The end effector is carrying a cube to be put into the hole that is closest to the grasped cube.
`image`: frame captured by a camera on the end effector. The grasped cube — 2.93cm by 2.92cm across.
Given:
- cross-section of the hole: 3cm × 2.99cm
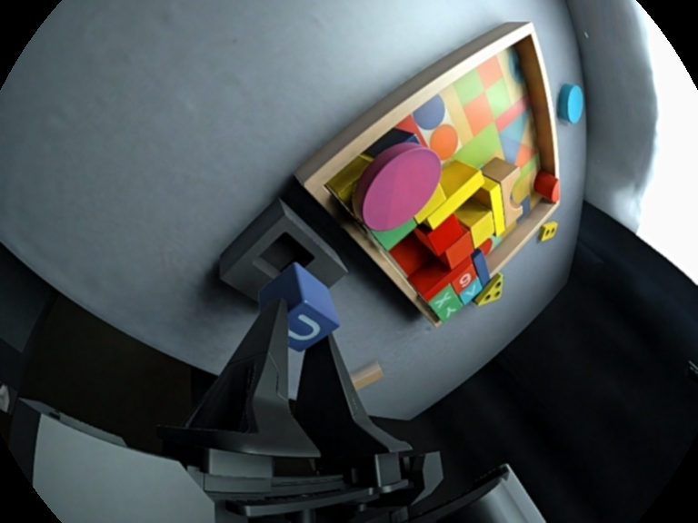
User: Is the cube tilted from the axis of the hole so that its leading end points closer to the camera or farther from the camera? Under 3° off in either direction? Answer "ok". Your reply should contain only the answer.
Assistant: ok

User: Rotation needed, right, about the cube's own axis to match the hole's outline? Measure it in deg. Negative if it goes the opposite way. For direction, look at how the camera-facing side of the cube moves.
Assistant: -0.4

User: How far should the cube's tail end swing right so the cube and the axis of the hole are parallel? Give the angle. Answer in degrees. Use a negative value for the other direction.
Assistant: 4.9

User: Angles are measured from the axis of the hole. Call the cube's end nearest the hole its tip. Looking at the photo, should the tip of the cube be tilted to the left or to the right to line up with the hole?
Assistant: To the left.

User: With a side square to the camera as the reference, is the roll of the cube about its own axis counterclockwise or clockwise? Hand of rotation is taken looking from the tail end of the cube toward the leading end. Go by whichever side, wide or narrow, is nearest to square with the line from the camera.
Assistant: counterclockwise

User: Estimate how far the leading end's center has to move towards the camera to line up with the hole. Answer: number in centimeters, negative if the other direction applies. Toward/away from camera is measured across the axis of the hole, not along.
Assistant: 0.21

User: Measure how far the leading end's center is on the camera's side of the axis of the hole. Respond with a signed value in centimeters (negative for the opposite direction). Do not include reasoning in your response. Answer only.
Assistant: -0.21

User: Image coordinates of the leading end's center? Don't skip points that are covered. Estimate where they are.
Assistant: (293, 289)

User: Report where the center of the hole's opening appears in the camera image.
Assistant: (284, 260)

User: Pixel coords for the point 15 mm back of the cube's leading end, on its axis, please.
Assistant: (297, 309)

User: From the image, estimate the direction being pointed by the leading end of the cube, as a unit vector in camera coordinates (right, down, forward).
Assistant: [-0.30, -0.60, 0.74]

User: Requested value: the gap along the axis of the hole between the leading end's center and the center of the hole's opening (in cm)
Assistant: 2.67

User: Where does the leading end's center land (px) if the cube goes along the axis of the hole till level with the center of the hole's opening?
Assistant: (284, 263)
